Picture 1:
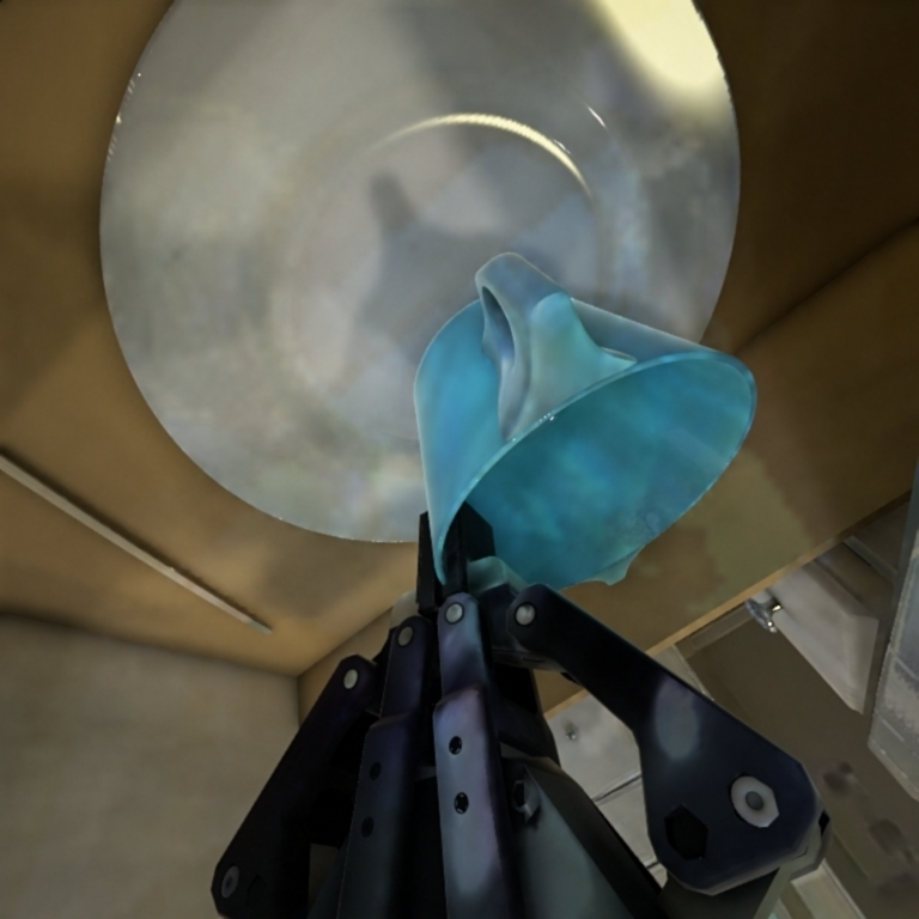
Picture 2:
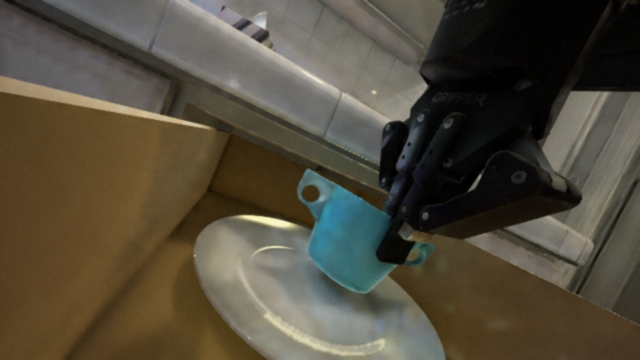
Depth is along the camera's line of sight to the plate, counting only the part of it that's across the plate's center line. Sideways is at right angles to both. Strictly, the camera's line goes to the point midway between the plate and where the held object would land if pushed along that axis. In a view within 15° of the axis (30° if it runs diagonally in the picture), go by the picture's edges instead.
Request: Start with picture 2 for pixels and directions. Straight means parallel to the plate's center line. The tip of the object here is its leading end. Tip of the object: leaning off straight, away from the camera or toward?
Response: Toward
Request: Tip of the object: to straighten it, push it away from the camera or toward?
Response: Away
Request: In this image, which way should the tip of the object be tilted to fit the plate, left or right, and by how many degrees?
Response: Right, 7 degrees
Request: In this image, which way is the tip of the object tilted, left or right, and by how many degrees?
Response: Left, 7 degrees
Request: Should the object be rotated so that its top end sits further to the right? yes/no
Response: no
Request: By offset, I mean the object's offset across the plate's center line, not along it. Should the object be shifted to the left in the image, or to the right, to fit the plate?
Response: It should be shifted to the left.
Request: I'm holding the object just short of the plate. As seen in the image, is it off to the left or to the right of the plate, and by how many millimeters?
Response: To the right, 7 mm
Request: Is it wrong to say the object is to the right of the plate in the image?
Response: No
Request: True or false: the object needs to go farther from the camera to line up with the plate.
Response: False
